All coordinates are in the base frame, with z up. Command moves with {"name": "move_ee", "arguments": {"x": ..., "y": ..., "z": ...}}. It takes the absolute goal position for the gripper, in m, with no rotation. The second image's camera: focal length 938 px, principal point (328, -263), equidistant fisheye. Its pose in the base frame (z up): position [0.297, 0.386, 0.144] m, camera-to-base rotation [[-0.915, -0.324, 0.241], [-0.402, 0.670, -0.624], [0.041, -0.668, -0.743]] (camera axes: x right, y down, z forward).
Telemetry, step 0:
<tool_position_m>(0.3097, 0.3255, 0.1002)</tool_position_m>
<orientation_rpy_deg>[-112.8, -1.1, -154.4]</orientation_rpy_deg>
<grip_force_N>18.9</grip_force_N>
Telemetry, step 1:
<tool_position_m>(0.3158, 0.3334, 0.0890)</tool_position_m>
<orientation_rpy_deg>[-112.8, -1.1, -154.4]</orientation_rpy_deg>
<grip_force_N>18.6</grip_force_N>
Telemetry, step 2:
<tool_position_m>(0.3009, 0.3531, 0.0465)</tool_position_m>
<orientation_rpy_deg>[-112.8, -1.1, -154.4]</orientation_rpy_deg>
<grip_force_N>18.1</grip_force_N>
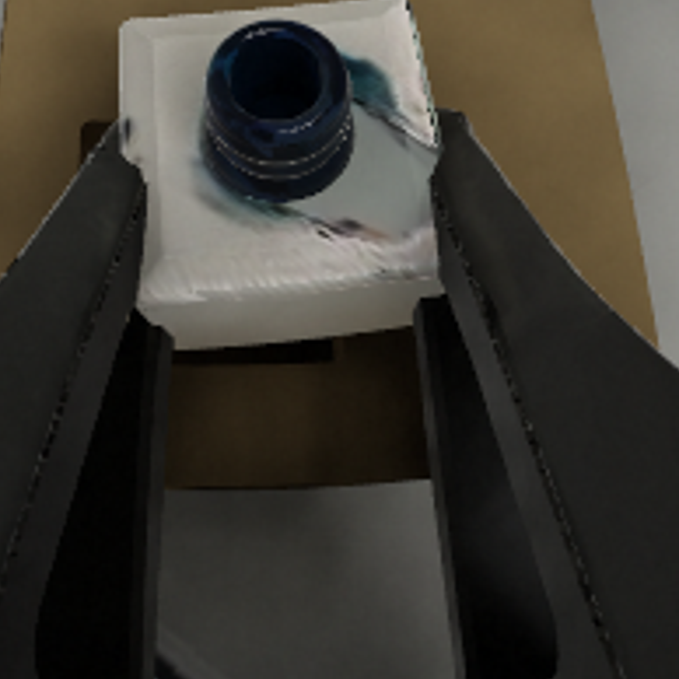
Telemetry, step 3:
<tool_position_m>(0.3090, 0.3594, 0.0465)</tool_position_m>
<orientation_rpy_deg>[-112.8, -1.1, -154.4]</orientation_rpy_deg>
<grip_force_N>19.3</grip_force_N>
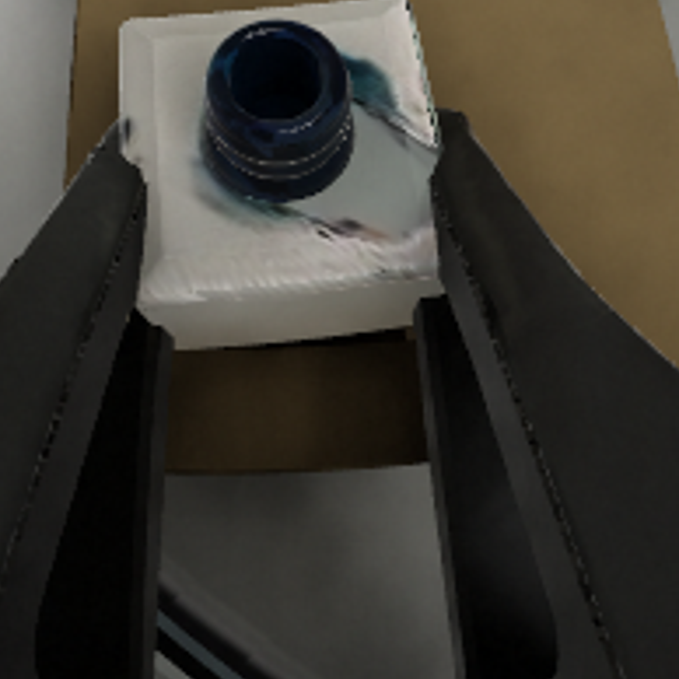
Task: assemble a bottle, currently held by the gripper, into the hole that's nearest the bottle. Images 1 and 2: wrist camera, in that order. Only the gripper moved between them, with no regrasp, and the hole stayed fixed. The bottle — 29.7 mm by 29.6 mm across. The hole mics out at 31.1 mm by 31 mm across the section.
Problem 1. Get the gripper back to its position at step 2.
{"name": "move_ee", "arguments": {"x": 0.3009, "y": 0.3531, "z": 0.0465}}

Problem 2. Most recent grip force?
19.3 N

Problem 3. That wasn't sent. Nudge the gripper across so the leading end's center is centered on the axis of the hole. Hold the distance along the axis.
{"name": "move_ee", "arguments": {"x": 0.3087, "y": 0.3589, "z": 0.0465}}
